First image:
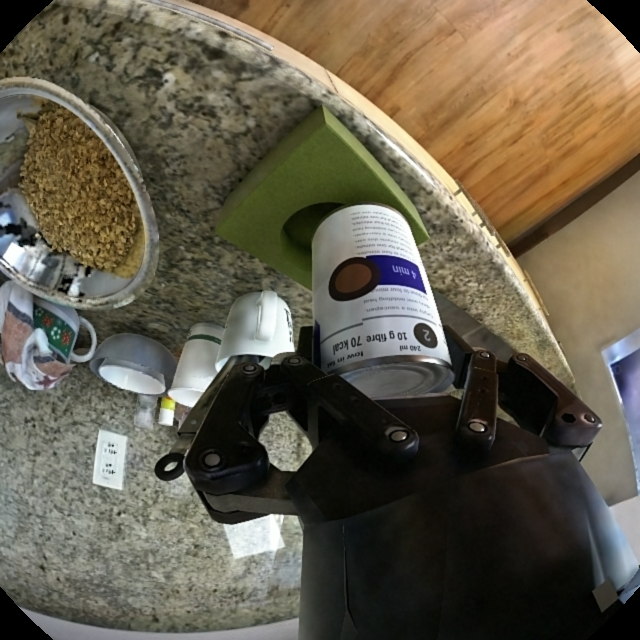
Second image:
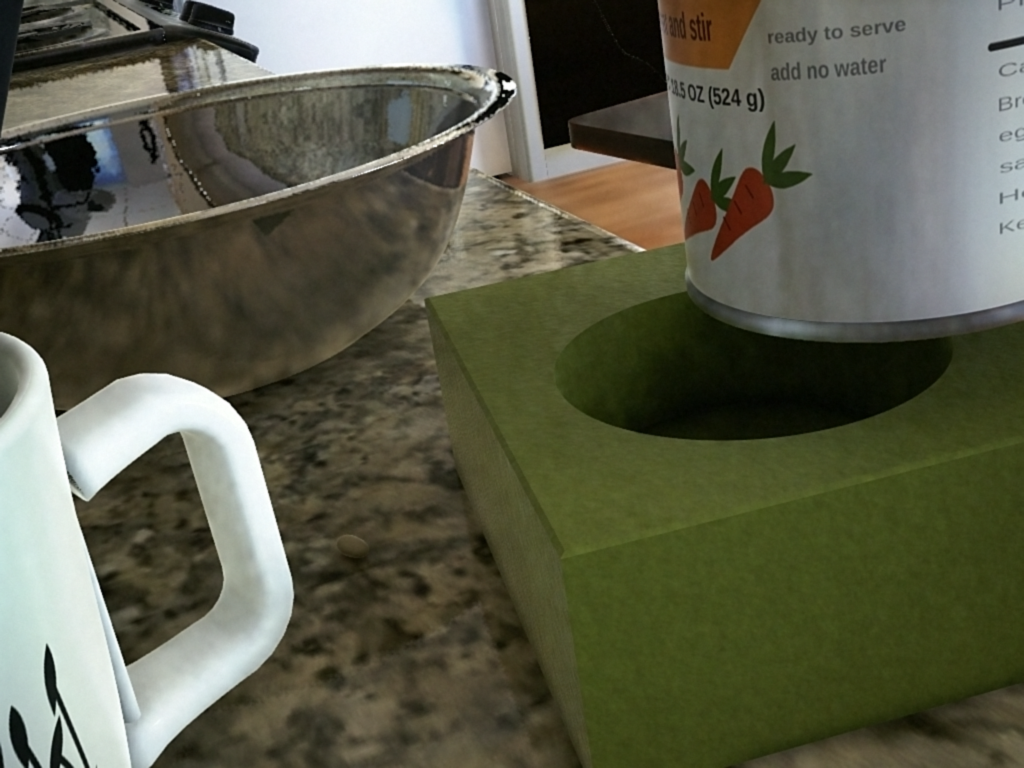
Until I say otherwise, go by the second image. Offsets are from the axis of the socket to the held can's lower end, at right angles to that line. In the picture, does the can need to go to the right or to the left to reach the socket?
It needs to go to the left.
